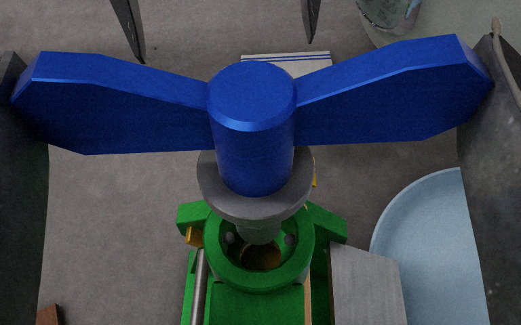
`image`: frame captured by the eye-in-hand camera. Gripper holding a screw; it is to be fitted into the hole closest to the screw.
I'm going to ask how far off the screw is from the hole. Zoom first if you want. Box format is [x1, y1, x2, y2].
[130, 105, 350, 325]
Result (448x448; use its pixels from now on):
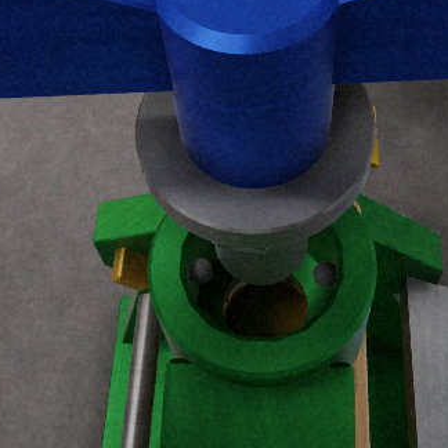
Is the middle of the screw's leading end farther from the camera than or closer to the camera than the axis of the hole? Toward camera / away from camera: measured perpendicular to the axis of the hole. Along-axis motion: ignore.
farther
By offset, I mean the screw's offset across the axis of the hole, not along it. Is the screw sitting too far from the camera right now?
Yes
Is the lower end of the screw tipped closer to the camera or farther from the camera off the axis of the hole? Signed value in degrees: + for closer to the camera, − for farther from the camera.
0
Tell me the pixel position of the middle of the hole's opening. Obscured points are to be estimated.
[261, 260]
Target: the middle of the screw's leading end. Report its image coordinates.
[262, 245]
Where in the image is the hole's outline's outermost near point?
[266, 337]
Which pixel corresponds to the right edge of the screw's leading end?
[307, 242]
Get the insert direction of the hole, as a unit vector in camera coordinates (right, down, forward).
[0.02, 0.54, 0.84]
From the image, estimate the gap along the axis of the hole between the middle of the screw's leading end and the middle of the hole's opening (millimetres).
0.3 mm
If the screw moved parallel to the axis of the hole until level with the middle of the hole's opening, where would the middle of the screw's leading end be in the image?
[262, 246]
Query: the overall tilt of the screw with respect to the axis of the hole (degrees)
0°
